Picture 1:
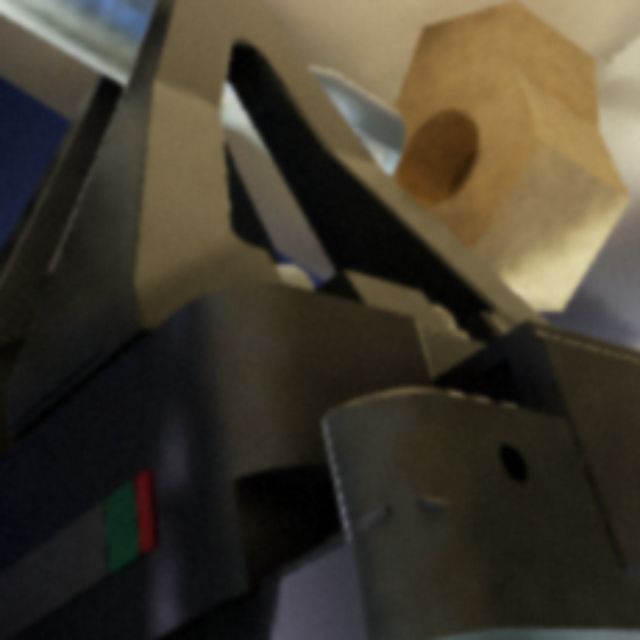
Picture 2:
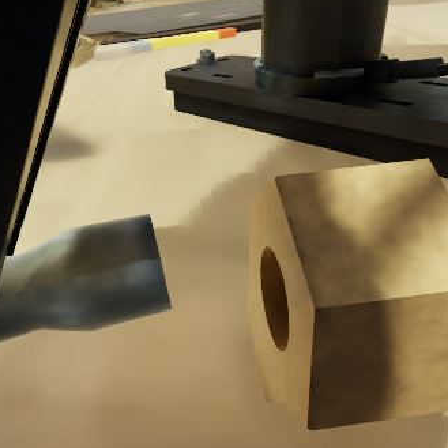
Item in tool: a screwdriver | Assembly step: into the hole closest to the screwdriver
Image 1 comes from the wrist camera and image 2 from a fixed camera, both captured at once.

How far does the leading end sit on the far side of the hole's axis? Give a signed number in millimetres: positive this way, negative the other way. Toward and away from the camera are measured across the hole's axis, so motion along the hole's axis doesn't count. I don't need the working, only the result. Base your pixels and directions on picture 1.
-9
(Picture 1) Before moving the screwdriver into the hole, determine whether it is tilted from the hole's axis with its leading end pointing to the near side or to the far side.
Near side
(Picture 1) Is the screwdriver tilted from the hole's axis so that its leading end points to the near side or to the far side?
Near side
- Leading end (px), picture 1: (371,156)
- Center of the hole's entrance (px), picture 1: (437,157)
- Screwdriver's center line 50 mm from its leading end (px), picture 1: (108,13)
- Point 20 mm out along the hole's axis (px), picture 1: (359,111)
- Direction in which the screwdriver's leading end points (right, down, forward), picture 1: [0.79, 0.46, 0.41]
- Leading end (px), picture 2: (160,261)
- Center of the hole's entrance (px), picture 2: (273,298)
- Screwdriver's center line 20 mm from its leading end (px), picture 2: (44,288)
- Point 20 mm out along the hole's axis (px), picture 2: (165,312)
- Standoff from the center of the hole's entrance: 20 mm
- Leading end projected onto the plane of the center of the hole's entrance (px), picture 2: (273,247)
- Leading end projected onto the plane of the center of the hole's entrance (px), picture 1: (450,200)
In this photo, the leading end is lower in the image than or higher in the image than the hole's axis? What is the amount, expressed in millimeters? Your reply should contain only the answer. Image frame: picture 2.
Higher, 9 mm
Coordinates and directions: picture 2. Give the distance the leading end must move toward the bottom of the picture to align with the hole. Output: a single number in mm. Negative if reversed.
9
